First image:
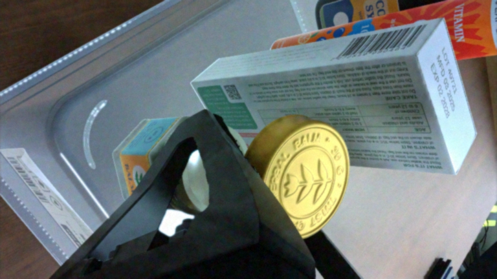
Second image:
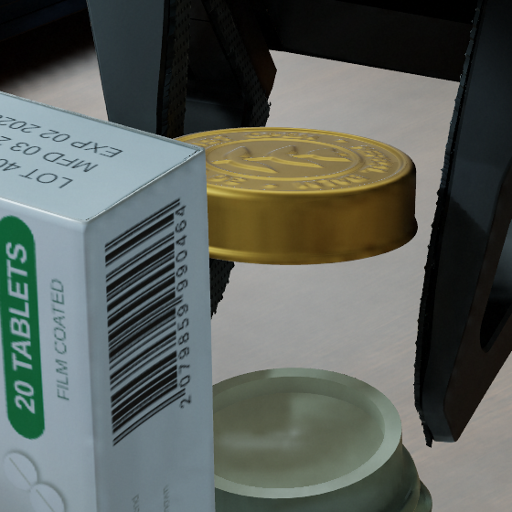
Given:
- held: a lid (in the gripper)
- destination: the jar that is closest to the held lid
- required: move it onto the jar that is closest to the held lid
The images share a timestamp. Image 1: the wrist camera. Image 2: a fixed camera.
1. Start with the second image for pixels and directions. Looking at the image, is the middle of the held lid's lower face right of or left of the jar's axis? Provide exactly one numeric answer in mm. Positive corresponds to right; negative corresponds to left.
1

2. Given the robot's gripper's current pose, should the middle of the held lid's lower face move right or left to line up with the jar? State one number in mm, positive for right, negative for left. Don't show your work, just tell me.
-1

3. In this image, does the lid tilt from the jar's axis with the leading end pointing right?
No

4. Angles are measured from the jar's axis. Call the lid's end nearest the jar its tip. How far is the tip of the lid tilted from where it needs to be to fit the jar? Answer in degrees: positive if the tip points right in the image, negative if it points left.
-4°

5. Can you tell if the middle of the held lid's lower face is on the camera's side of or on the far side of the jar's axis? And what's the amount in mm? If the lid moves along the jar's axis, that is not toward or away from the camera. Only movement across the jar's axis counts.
0 mm

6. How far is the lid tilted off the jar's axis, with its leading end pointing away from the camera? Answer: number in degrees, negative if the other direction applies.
-14

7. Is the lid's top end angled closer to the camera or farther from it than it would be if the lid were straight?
It's angled farther from the camera.

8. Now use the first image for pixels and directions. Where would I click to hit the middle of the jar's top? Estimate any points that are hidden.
[218, 168]

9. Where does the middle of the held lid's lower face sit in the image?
[287, 173]

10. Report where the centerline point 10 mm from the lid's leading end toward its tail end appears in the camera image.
[308, 182]

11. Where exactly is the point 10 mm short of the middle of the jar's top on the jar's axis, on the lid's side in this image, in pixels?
[236, 170]

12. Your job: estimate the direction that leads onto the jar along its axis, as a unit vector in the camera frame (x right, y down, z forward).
[-0.70, 0.00, 0.71]

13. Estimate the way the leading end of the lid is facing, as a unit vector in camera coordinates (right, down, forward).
[-0.58, -0.20, 0.79]

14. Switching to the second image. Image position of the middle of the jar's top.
[285, 430]

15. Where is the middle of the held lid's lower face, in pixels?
[279, 226]

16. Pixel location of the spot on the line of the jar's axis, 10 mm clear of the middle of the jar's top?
[282, 375]

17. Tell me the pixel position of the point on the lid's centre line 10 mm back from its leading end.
[280, 160]

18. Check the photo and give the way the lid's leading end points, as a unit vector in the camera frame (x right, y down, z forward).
[-0.03, 0.95, 0.30]

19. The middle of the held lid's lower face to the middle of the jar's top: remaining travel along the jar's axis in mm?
36 mm

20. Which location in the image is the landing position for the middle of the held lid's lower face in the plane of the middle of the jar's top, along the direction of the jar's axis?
[290, 429]

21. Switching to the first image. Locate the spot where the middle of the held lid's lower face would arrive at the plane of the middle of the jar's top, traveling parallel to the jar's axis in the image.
[217, 169]

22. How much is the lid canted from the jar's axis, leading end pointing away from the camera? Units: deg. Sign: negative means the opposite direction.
7

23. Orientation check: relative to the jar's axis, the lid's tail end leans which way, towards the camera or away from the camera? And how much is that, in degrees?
Towards, 7 deg
